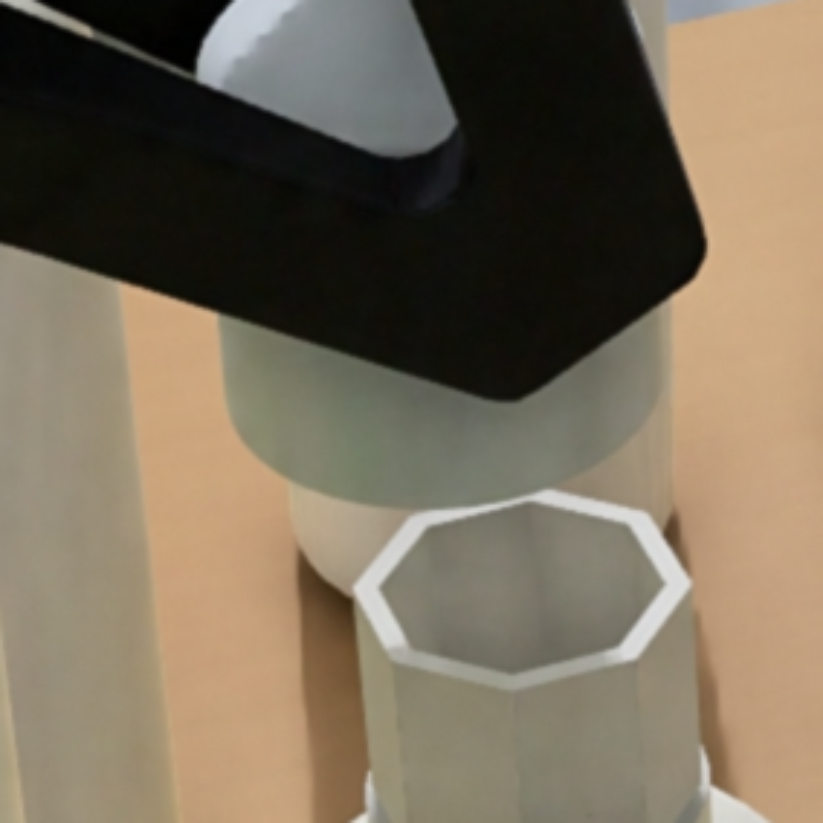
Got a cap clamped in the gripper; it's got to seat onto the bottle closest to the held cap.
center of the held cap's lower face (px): (445, 384)
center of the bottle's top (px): (522, 586)
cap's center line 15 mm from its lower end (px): (427, 162)
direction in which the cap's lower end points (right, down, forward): [0.09, 0.78, 0.62]
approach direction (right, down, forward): [0.09, 0.78, 0.62]
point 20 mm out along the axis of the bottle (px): (501, 307)
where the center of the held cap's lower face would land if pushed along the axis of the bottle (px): (465, 622)
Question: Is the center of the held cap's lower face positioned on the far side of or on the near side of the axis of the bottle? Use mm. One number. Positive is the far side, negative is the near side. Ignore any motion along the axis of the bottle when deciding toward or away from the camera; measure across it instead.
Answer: -3.1
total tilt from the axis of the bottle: 0°
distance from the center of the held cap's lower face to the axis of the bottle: 4.7 mm
